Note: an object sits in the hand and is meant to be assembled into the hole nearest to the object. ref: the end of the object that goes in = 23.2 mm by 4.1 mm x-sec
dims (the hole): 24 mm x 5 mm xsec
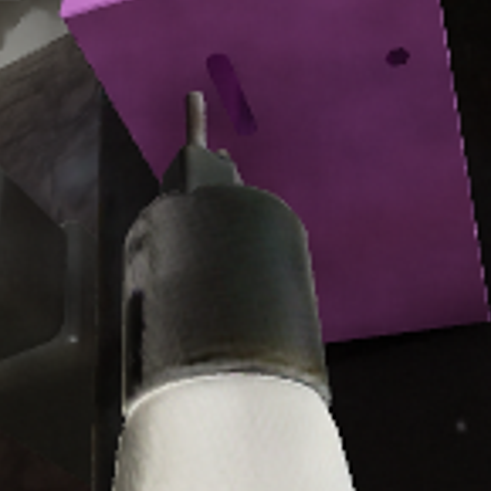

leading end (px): (207, 126)
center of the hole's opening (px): (232, 96)
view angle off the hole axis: 43°
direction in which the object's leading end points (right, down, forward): [-0.03, -0.79, 0.61]
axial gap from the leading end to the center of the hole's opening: 3 mm
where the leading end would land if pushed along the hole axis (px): (208, 114)
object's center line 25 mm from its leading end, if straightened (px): (203, 219)
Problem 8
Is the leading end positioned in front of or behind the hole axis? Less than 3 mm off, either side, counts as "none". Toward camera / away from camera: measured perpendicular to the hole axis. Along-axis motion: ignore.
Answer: behind
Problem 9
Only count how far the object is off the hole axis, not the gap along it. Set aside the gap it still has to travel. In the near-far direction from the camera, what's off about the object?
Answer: It's too far from the camera.
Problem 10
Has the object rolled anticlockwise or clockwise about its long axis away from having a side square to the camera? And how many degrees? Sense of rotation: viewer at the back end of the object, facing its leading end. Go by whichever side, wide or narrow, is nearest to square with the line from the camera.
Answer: 15° anticlockwise
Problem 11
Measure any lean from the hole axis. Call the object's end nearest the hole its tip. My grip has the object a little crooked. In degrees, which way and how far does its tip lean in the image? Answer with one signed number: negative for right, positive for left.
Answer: 5°
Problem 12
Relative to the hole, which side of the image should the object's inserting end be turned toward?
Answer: Right
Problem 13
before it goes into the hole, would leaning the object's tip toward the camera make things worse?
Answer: yes
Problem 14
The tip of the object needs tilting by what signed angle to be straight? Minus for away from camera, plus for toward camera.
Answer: -2°
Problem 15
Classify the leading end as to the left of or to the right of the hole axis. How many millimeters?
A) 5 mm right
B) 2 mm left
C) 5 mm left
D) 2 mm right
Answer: C
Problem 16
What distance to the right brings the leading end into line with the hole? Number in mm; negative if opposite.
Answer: 5
